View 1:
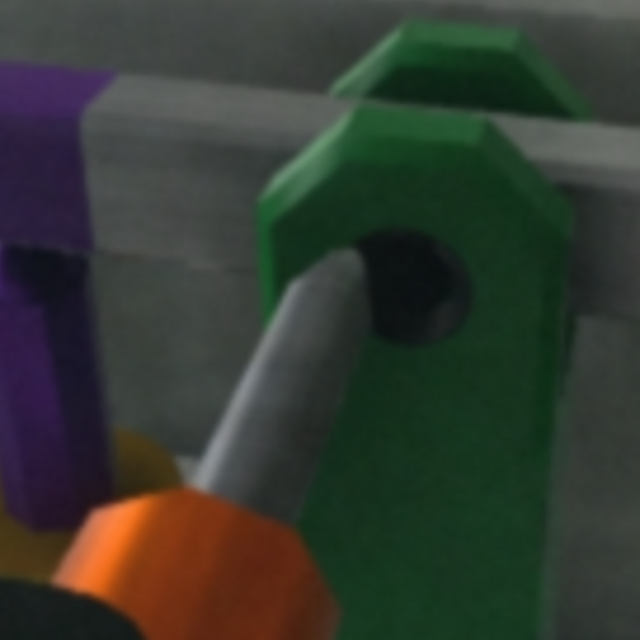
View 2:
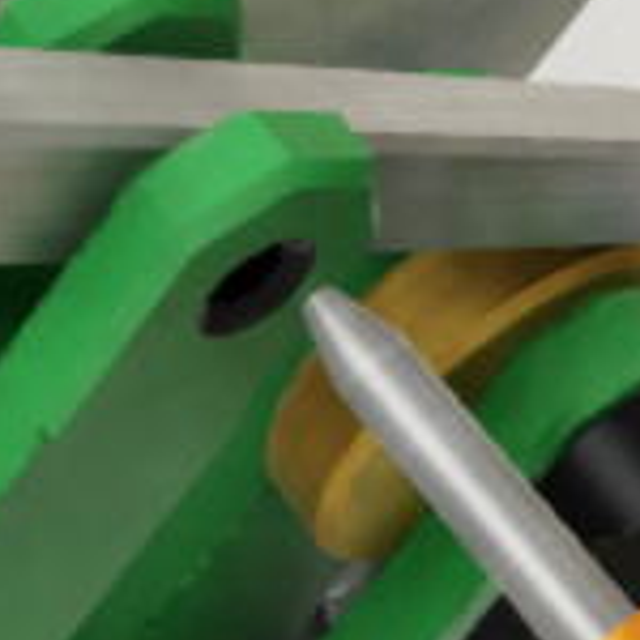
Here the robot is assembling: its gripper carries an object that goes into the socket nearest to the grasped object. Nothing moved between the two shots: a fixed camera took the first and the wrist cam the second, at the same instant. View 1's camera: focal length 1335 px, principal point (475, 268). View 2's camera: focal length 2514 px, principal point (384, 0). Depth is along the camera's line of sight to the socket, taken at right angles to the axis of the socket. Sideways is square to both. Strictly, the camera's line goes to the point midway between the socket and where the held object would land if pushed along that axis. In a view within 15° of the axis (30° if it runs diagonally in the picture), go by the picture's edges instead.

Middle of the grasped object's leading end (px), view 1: (347, 265)
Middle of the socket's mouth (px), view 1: (405, 288)
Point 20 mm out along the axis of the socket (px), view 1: (338, 450)
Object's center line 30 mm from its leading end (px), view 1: (222, 552)
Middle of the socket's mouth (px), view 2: (256, 287)
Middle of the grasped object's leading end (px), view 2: (317, 300)
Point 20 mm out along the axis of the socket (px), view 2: (412, 493)
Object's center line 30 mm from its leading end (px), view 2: (586, 622)
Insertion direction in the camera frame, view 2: [-0.57, -0.67, 0.47]
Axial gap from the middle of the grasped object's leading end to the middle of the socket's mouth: 6.1 mm
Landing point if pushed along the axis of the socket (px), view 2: (270, 238)
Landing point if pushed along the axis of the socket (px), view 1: (367, 224)

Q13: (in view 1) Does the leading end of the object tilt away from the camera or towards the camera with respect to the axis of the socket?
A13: Away

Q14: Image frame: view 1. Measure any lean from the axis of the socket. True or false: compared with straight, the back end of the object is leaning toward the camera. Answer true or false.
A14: true

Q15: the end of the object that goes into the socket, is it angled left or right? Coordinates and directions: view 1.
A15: left

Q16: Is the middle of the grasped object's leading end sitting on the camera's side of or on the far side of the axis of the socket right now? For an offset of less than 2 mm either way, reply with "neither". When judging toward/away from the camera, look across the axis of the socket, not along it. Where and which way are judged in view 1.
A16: Camera's side

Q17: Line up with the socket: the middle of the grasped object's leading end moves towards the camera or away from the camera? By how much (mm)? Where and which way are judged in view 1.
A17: Away, 3.9 mm
